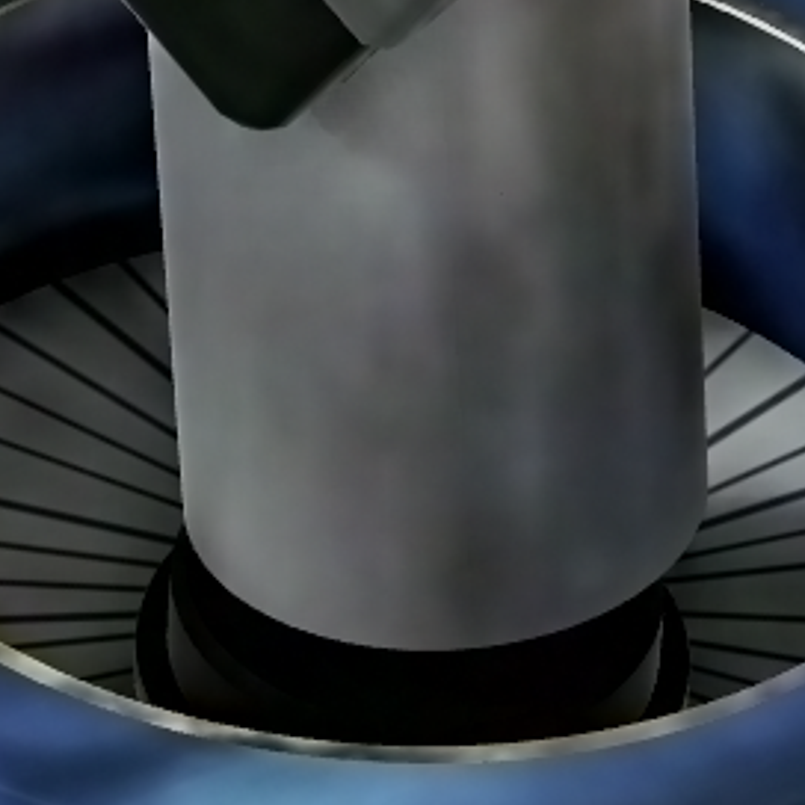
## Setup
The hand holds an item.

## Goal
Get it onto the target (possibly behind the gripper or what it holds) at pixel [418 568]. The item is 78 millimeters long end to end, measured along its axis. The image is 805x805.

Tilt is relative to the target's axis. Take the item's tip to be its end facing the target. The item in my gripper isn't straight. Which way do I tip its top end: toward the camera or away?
Toward the camera.

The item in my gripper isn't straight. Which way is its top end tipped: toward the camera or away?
Away from the camera.

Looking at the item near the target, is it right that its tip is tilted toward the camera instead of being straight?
Yes

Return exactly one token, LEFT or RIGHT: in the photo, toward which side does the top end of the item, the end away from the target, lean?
LEFT

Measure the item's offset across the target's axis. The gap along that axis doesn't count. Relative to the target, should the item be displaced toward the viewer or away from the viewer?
Toward the viewer

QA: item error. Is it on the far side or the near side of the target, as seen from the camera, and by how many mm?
Far side, 3.5 mm

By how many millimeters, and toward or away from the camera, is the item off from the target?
3.5 mm away from the camera.

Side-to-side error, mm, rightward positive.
1.3 mm

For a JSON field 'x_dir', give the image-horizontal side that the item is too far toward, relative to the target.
right

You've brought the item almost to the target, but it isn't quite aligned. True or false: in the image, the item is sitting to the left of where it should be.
False
